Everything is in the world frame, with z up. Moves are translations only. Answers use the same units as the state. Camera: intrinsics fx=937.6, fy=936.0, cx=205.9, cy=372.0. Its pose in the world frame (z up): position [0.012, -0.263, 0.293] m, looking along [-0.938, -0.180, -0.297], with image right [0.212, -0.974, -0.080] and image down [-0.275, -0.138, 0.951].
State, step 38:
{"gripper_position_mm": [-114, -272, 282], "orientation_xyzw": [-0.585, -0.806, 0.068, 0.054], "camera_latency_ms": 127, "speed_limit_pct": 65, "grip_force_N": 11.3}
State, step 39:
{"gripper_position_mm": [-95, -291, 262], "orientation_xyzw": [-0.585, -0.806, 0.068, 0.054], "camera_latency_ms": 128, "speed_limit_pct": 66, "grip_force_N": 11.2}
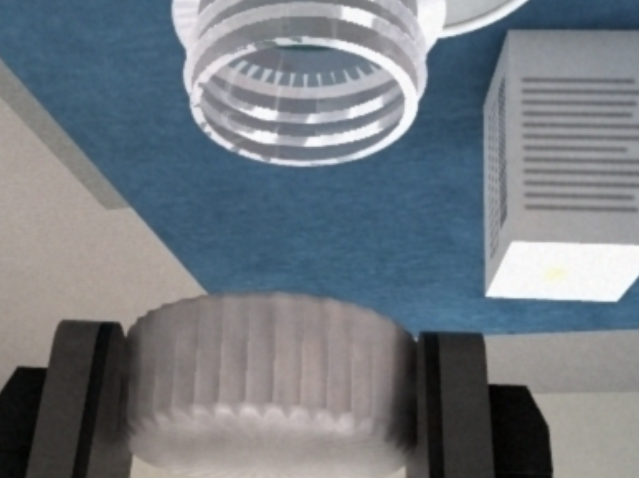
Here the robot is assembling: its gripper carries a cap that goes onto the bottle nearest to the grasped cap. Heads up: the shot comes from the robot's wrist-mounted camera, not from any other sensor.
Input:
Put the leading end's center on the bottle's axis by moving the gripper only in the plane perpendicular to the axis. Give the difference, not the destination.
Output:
[3, -1, 0]
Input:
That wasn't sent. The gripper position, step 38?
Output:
[-114, -272, 282]
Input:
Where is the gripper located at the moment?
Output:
[-95, -291, 262]
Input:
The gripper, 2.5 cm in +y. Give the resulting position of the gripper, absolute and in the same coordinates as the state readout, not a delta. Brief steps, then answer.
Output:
Now at [-95, -291, 262]
Move by [0, 25, 0]
x: -95 + 0 = -95
y: -291 + 25 = -266
z: 262 + 0 = 262
Final answer: [-95, -266, 262]
